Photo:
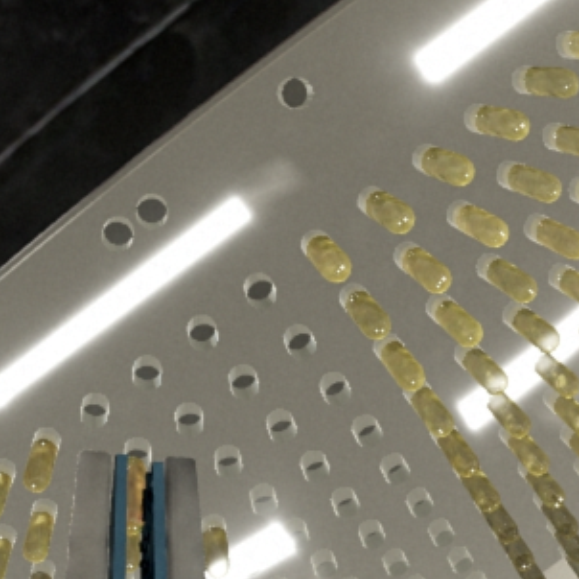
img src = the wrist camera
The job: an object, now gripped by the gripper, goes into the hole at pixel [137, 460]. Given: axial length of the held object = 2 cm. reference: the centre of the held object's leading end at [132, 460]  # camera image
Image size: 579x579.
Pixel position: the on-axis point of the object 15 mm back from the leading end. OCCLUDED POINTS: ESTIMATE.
[130, 515]
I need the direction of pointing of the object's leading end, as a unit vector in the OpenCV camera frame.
[0.02, -0.53, 0.85]
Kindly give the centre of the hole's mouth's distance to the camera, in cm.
15.0 cm
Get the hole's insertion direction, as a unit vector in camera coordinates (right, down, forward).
[0.01, -0.31, 0.95]
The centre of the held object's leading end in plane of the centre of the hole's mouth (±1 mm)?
No
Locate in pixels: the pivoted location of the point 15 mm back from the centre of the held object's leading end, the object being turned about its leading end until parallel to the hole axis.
[130, 502]
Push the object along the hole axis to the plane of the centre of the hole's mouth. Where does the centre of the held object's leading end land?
[133, 439]
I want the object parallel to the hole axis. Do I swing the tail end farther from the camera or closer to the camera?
Closer
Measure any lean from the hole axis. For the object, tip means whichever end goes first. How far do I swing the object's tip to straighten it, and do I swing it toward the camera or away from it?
14°, away from the camera
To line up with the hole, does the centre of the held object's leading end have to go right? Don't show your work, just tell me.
Yes
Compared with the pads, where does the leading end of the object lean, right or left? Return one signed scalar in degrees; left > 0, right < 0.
-2
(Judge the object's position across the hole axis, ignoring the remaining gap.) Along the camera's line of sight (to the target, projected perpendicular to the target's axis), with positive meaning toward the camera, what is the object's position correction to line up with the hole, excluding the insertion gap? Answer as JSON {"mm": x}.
{"mm": -6}
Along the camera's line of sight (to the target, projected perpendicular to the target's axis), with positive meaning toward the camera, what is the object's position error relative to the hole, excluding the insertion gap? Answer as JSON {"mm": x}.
{"mm": 6}
